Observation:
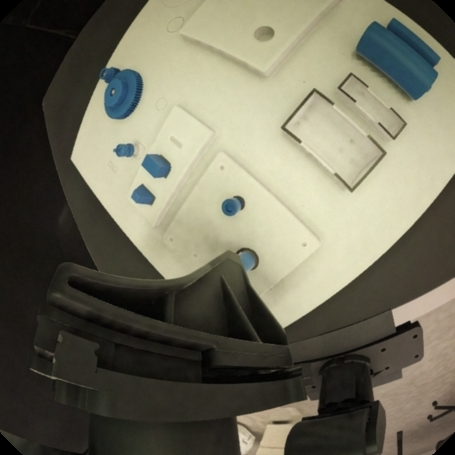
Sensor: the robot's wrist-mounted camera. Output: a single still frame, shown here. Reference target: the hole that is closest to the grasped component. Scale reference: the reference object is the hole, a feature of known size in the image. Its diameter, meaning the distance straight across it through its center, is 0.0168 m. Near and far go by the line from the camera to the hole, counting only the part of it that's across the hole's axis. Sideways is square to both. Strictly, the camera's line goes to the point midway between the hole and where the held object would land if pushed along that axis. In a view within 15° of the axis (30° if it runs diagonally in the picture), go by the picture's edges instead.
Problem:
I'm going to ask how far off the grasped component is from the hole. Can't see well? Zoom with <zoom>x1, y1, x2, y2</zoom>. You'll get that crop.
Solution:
<zoom>190, 200, 290, 300</zoom>
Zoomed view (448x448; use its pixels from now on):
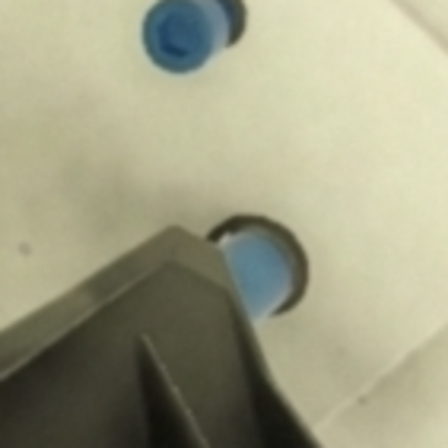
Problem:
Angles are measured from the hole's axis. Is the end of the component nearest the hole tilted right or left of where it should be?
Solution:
right
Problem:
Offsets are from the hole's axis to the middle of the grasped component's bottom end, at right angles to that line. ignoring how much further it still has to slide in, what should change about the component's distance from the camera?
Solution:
make it farther
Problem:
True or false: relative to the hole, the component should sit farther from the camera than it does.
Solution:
True
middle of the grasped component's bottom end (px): (253, 272)
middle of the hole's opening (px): (255, 267)
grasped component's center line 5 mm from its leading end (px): (242, 279)
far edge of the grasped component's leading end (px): (230, 302)
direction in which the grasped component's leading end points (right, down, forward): [0.47, -0.13, 0.87]
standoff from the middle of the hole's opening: 5.3 mm
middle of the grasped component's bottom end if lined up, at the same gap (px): (246, 278)
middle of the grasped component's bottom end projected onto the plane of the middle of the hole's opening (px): (261, 261)
